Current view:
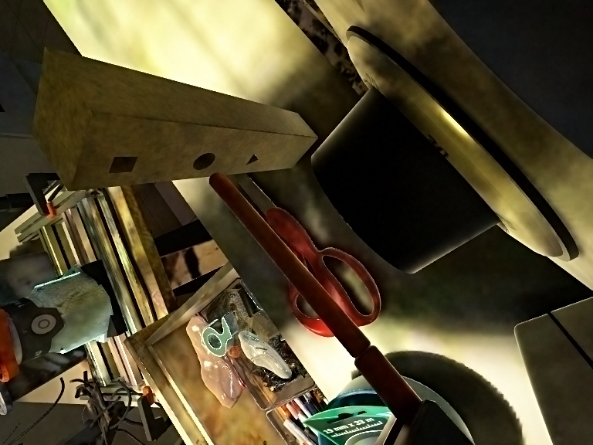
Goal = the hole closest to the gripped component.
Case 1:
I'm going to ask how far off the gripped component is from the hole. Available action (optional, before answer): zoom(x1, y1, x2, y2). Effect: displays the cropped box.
zoom(160, 150, 260, 250)
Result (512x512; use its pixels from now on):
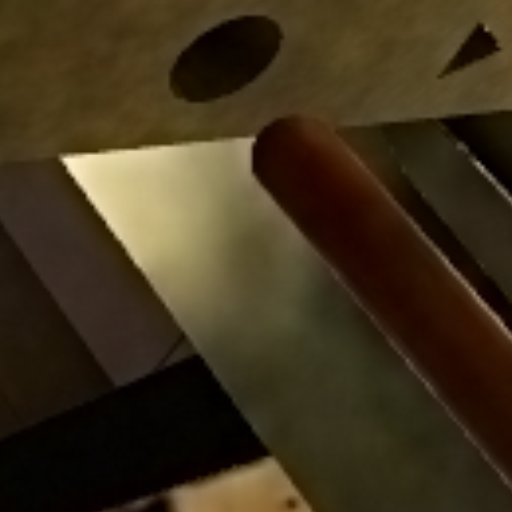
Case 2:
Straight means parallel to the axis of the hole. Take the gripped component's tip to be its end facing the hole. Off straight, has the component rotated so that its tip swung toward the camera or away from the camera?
Away from the camera
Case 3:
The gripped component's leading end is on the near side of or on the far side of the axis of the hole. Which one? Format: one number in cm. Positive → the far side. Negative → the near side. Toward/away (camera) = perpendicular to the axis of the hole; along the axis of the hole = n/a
0.41
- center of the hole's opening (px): (226, 59)
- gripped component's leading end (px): (283, 142)
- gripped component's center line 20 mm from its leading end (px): (394, 275)
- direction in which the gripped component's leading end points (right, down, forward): [-0.63, -0.69, 0.36]
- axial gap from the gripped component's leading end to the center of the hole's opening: 0.83 cm
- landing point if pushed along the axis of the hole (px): (236, 80)
